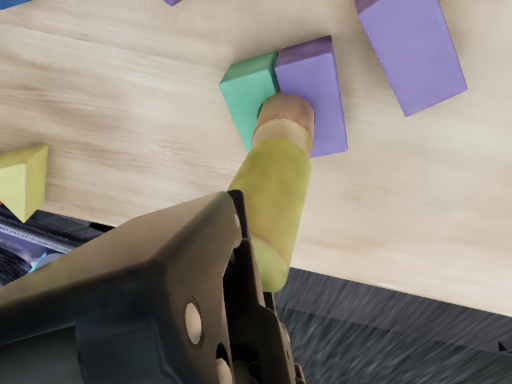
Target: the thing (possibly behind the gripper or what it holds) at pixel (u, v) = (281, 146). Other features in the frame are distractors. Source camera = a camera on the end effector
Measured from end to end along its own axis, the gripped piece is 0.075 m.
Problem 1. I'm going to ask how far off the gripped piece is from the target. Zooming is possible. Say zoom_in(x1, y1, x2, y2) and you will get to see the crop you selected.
zoom_in(180, 30, 380, 230)
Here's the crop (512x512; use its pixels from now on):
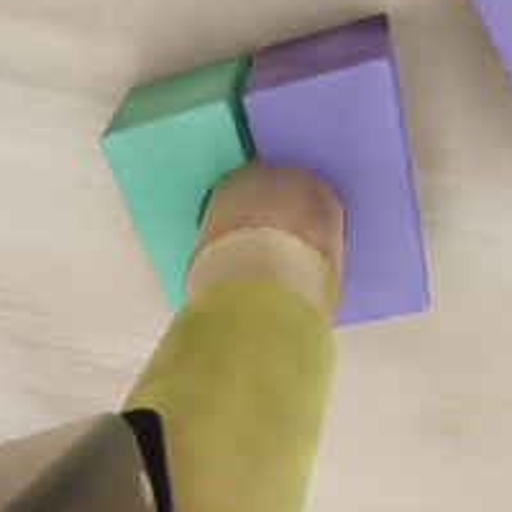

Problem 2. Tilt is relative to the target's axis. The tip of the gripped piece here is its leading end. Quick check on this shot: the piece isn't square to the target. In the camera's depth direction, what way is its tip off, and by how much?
Away from the camera, 4°

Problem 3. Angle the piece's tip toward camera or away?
toward

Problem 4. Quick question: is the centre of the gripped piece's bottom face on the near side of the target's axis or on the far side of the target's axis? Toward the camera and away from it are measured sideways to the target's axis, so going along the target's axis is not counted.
near side

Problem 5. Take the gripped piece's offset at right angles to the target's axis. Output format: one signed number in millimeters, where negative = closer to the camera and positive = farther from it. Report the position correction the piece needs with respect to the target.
2

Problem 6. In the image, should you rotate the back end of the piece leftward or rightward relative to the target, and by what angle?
Rightward, 7°

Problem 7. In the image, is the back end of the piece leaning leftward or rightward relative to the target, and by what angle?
Leftward, 7°
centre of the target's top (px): (259, 298)
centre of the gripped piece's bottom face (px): (252, 351)
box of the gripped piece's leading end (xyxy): [171, 274, 337, 419]
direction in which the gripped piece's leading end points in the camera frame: [0.27, -0.58, 0.77]
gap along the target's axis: 25 mm
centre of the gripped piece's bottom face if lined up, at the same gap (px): (247, 358)
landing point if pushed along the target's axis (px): (263, 291)
